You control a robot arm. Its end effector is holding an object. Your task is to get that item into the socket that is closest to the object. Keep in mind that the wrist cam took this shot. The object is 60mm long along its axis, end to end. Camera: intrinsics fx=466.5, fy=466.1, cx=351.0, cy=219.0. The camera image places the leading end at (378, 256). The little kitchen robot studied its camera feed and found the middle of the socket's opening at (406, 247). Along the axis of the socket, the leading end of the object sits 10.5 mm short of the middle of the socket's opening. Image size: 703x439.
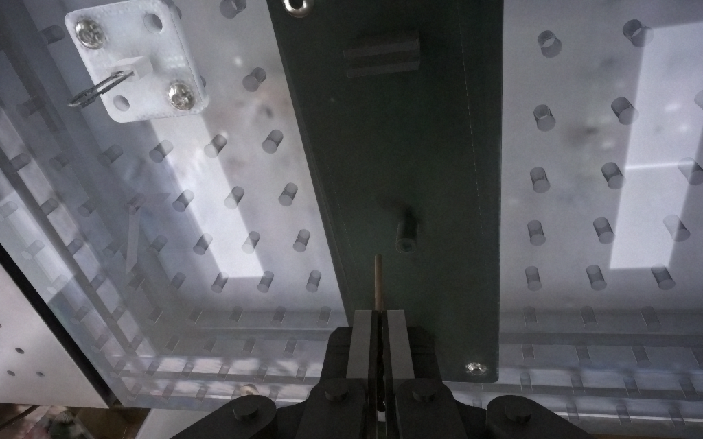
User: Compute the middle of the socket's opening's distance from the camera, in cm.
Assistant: 17.6 cm
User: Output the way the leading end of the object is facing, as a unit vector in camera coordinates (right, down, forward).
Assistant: [0.04, -0.59, 0.81]
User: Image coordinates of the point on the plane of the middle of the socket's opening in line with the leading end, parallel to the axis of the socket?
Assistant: (381, 237)
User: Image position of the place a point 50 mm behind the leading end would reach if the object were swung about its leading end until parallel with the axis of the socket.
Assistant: (356, 376)
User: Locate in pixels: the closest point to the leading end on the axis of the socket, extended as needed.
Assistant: (403, 265)
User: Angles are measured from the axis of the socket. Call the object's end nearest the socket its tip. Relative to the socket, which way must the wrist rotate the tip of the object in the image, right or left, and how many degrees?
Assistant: Right, 7 degrees
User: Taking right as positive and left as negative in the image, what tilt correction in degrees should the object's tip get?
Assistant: 7°
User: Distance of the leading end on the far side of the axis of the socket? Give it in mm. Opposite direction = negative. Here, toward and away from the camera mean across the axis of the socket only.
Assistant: -2.7
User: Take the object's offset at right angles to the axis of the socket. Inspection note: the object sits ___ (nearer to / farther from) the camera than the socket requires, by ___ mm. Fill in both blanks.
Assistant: Nearer to, 2.7 mm
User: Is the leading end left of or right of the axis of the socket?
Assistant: left
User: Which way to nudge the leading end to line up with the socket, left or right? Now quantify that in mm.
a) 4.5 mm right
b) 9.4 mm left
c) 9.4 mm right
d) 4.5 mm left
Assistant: c
